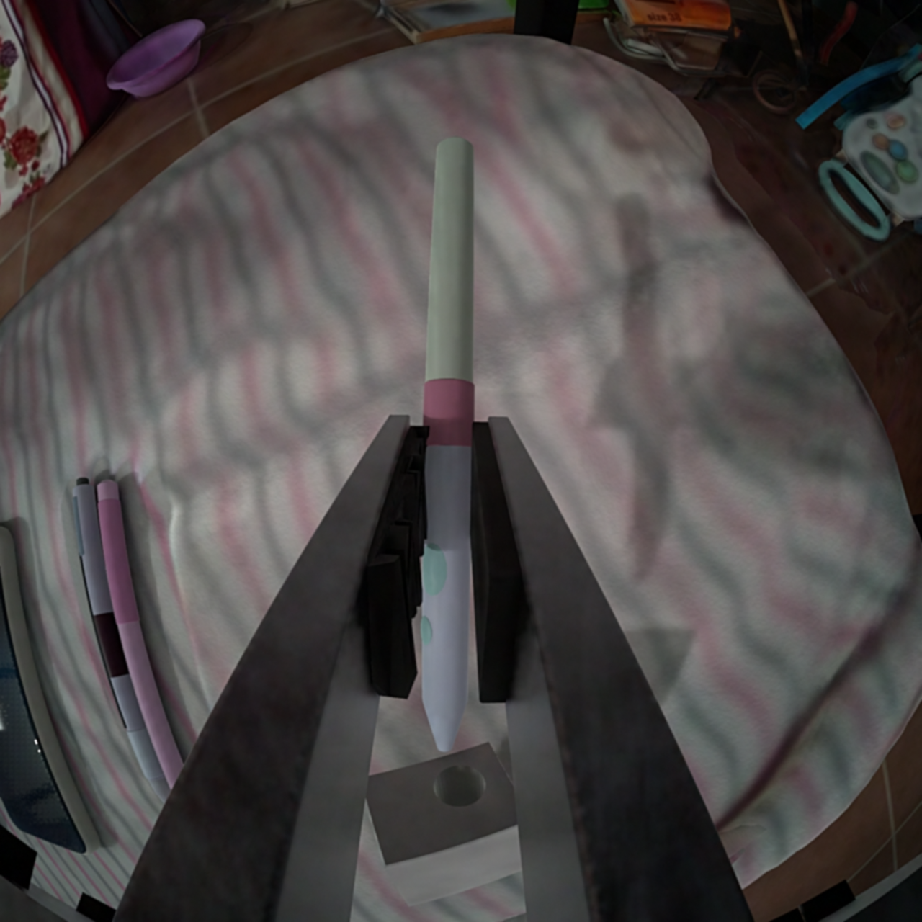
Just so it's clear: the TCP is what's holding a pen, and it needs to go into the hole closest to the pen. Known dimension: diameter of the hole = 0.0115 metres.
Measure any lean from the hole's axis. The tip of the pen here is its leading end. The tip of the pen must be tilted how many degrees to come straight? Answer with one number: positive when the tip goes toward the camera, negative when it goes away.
-21.4°
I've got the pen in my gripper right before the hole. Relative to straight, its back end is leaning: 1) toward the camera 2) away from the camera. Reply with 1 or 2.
2
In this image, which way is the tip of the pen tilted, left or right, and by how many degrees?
Left, 6.5 degrees
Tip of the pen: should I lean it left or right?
Right.
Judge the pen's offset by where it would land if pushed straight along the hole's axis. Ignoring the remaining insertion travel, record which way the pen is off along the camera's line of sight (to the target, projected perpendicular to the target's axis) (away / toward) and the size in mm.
Away, 2.4 mm
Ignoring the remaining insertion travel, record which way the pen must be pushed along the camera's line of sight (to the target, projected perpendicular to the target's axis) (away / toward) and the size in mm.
Toward, 2.4 mm
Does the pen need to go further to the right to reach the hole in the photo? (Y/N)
Y
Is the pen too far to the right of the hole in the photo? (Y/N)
N
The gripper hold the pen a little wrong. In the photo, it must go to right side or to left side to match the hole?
Right side
